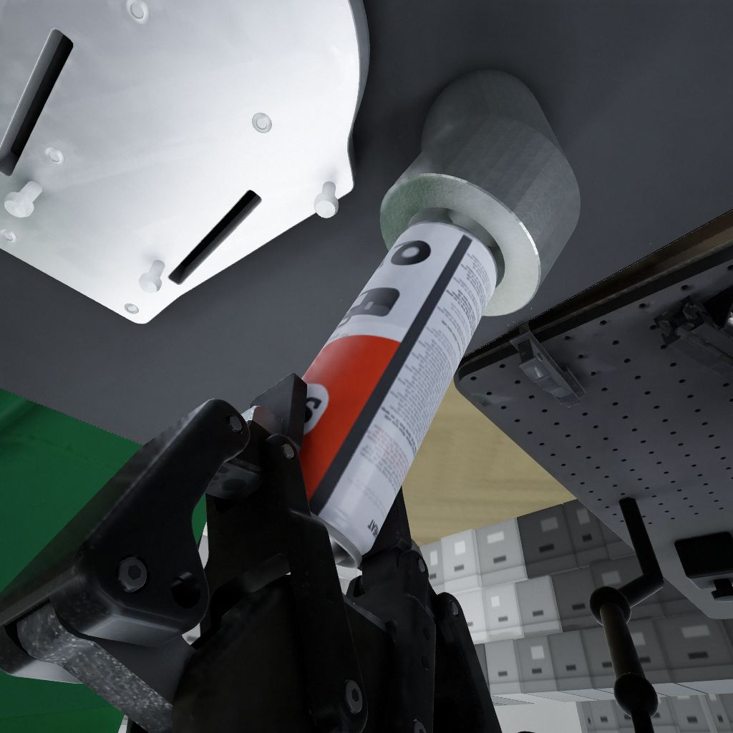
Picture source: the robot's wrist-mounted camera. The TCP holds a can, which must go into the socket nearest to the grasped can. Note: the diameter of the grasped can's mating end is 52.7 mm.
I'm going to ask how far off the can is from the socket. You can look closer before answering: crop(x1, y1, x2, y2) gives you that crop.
crop(200, 50, 640, 490)
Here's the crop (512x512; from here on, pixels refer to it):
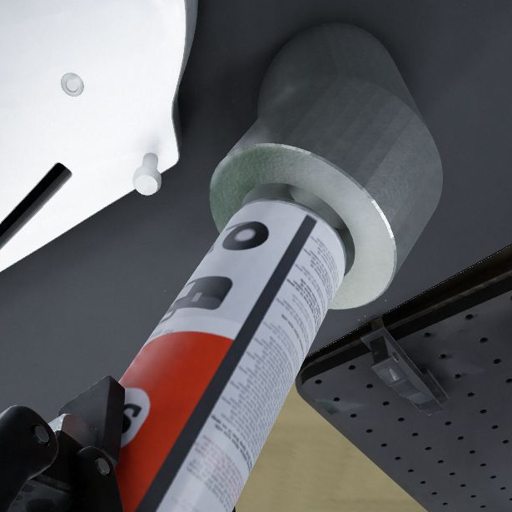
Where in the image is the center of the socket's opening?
(295, 236)
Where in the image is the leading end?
(285, 250)
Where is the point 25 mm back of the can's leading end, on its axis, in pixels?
(262, 289)
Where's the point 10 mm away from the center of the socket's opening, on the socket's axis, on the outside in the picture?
(283, 252)
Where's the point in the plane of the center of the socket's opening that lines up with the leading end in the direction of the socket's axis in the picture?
(295, 237)
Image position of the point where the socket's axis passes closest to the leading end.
(285, 249)
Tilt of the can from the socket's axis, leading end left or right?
left
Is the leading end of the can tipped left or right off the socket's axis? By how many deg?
4 deg left
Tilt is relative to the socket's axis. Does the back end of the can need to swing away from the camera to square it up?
Yes
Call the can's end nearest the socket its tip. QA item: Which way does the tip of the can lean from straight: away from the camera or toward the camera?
The tip leans 9° away from the camera.
